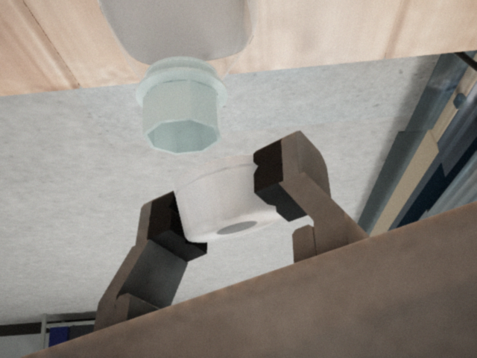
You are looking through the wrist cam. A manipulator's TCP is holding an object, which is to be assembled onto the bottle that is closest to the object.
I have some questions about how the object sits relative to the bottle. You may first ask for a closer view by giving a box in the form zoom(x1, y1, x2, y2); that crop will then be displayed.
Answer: zoom(90, 70, 350, 330)
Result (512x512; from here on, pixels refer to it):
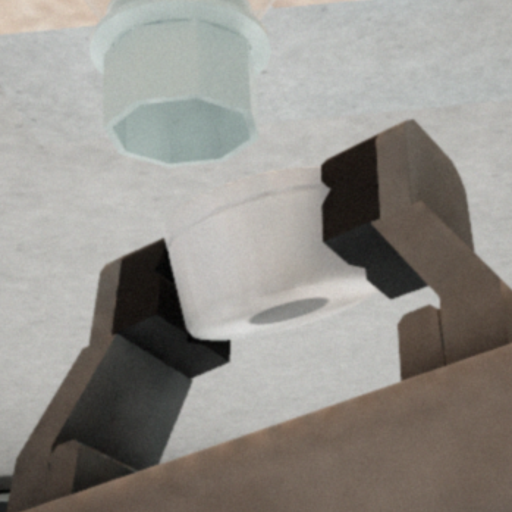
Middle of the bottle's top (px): [183, 133]
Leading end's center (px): [260, 206]
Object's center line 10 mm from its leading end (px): [276, 266]
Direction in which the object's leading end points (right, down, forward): [-0.26, -0.92, 0.29]
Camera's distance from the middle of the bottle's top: 16.9 cm
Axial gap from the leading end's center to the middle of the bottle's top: 15.4 mm
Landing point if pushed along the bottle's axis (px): [255, 120]
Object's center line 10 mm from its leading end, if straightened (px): [263, 266]
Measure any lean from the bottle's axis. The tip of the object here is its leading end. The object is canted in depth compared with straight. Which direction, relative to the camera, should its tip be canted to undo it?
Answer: Away from the camera
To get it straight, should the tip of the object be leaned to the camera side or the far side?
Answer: Lean it 5.3° to the far side.
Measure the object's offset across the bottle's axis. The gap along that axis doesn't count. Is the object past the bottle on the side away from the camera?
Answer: No
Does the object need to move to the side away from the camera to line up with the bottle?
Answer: Yes
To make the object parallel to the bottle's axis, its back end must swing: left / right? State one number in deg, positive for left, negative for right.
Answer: 11.7
